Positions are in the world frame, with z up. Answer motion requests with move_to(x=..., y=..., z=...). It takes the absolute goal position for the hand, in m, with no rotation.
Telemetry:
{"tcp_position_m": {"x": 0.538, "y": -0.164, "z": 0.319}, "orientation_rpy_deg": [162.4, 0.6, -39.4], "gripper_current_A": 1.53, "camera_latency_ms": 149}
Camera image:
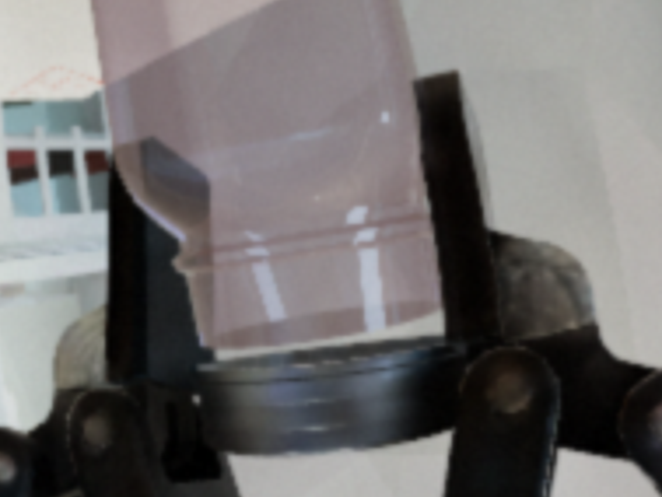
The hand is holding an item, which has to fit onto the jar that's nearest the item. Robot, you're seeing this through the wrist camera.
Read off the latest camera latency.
149 ms

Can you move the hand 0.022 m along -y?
move_to(x=0.538, y=-0.186, z=0.319)
